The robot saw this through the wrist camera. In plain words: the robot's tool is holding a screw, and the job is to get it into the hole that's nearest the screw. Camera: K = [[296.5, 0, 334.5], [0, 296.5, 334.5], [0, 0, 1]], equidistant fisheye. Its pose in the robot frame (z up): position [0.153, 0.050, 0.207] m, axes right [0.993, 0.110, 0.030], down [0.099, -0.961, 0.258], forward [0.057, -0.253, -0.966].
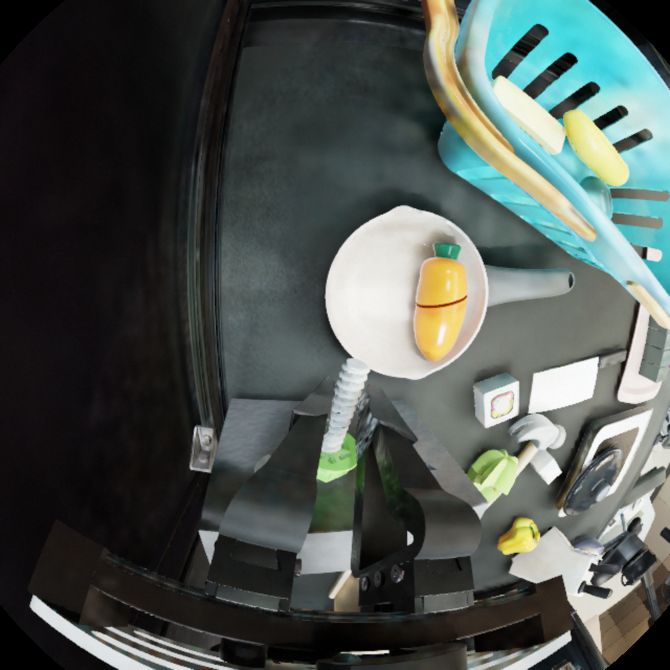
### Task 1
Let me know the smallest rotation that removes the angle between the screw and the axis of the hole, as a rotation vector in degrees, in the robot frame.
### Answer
[-7, 0, 9]

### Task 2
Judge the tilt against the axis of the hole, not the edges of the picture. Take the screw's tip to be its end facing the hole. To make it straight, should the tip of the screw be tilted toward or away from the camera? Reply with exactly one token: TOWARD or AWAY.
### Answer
TOWARD

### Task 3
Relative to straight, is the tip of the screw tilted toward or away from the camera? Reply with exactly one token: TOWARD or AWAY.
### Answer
AWAY

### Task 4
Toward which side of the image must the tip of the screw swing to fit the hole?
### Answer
Right

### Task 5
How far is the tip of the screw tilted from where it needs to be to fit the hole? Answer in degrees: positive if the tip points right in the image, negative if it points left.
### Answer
-9°

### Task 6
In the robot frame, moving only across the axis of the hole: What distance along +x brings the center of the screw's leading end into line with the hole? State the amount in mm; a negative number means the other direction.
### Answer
-18.6

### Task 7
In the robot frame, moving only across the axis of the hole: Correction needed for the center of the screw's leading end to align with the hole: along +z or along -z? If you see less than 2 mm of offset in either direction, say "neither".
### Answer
-z

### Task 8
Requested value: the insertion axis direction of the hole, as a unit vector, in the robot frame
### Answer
[0.01, -1.00, 0.00]

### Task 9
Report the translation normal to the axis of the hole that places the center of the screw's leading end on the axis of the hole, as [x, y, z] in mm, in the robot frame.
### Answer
[-18.6, -0.2, -4.4]

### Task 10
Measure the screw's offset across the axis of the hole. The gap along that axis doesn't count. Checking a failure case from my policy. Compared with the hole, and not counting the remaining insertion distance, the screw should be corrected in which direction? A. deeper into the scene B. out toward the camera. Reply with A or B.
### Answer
A

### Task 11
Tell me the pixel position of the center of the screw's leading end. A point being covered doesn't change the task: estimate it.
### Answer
(322, 463)

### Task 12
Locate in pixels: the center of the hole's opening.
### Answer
(286, 470)

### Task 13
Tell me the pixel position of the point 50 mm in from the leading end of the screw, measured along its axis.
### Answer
(350, 383)

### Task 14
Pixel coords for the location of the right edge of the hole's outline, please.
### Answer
(319, 472)

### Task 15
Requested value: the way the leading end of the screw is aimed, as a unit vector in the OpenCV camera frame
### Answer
[-0.26, 0.90, 0.35]

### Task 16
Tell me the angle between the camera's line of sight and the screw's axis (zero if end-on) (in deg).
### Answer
45 degrees

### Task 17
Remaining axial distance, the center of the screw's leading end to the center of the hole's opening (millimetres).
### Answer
11.3 mm

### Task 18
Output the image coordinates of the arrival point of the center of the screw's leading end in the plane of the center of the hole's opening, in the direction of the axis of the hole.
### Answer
(320, 478)

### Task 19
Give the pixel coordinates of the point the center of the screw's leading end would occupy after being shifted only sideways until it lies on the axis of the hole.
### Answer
(287, 454)

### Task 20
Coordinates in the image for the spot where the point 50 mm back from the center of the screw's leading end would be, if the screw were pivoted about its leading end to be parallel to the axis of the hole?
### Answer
(331, 374)
